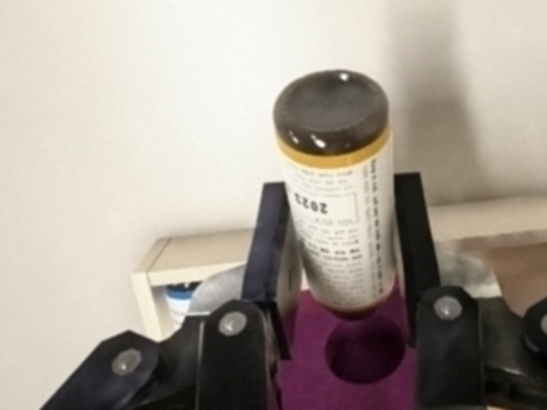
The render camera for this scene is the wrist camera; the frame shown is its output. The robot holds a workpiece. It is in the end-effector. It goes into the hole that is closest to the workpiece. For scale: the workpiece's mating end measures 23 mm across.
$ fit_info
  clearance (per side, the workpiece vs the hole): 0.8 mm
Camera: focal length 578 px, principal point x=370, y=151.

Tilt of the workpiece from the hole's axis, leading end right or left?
Left
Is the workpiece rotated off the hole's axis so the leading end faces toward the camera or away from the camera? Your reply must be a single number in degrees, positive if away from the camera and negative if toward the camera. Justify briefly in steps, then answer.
If it were straight, the workpiece would be seen about 42° from end-on
It's seen about 32° from end-on
Its tail end leans 42 - 32 = 10° toward the camera, so its leading end points away from the camera
So: +10
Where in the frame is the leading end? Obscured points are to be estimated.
x=353, y=295
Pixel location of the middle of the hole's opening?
x=364, y=347
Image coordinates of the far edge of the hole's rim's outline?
x=358, y=315
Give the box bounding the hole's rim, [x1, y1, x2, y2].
[324, 314, 405, 383]
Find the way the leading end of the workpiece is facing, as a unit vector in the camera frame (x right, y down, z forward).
[0.05, 0.71, 0.70]
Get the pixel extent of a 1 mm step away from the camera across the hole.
2.8
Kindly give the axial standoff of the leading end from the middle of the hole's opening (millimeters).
23.2 mm
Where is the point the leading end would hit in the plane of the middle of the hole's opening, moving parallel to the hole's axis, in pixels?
x=364, y=347
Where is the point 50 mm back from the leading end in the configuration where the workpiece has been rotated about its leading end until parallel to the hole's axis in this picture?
x=323, y=147
